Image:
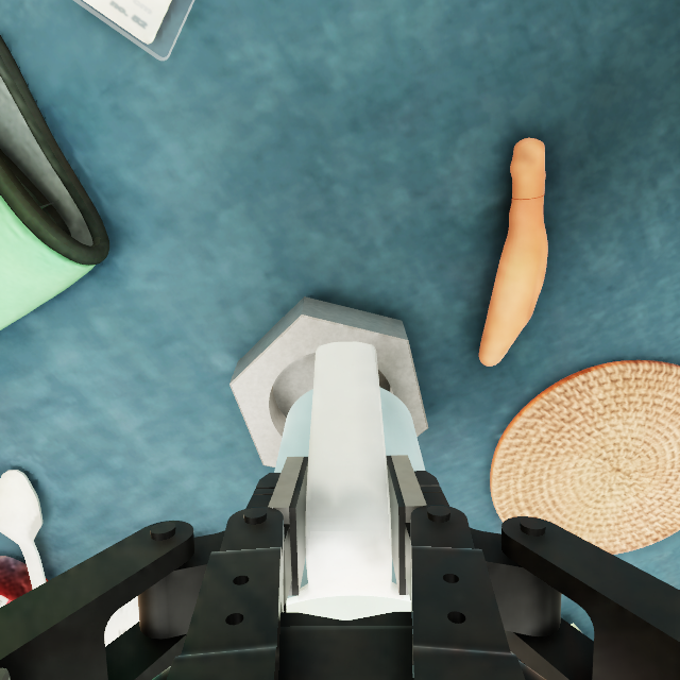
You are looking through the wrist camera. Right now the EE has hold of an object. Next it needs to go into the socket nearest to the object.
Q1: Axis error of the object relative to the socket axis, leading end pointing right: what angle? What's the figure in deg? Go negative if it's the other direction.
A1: 1

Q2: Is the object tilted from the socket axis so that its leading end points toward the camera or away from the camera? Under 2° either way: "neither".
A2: Toward
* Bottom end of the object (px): (348, 425)
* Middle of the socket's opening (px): (331, 407)
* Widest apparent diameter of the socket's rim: 125 px
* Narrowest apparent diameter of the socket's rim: 106 px
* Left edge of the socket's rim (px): (268, 408)
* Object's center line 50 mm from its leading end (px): (349, 511)
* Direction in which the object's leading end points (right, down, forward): [0.01, -0.60, 0.80]
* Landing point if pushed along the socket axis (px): (347, 406)
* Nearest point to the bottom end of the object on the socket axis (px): (331, 426)
